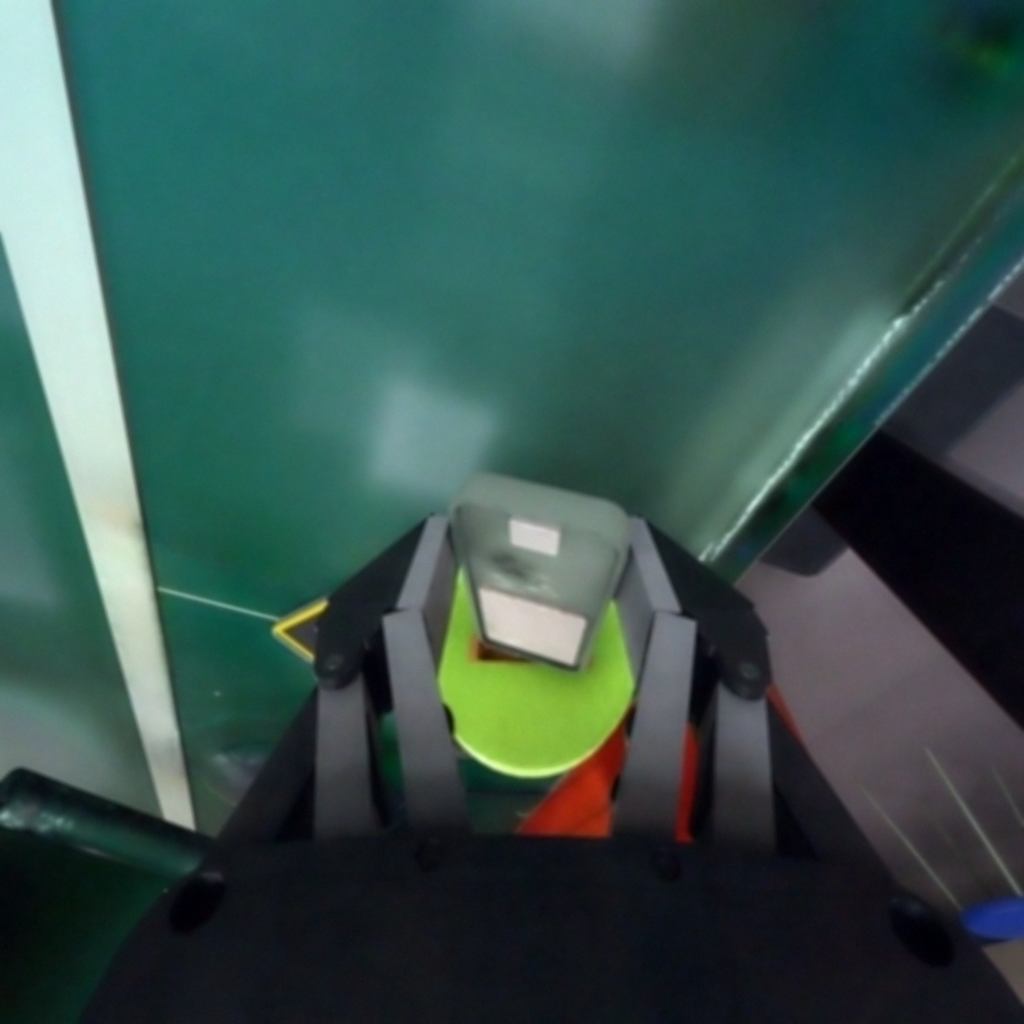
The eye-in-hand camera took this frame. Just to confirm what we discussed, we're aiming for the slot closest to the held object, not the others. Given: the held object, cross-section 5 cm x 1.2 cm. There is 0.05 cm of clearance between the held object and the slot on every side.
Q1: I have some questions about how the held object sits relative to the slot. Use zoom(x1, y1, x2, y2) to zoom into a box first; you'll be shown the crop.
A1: zoom(380, 480, 630, 730)
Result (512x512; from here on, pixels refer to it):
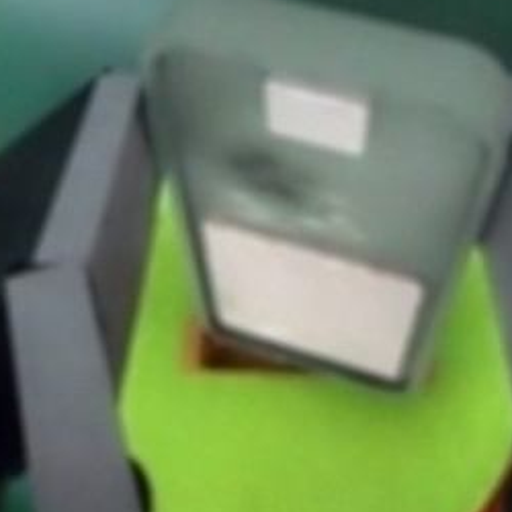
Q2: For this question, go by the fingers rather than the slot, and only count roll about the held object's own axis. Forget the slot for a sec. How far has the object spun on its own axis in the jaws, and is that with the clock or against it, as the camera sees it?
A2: 16.7 degrees with the clock
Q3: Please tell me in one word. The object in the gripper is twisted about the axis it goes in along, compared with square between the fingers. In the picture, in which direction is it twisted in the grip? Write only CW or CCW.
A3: CW
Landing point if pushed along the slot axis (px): [312, 352]
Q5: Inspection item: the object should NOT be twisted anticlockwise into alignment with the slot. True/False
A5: False
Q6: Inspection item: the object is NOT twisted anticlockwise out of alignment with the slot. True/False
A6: True
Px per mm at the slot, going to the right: 4.3
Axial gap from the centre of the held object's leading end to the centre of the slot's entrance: 4.6 mm
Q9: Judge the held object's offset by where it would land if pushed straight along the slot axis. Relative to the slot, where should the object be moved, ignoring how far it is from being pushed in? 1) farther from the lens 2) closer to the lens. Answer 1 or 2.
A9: 1
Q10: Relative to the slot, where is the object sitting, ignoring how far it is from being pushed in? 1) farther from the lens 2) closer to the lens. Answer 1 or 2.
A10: 2
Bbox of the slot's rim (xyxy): [197, 315, 418, 377]
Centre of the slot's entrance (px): [308, 345]
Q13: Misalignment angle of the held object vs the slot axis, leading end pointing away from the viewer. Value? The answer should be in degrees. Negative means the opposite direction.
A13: -0.2
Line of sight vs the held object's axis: 19.0°
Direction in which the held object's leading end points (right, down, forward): [0.02, 0.60, 0.80]
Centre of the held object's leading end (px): [312, 345]
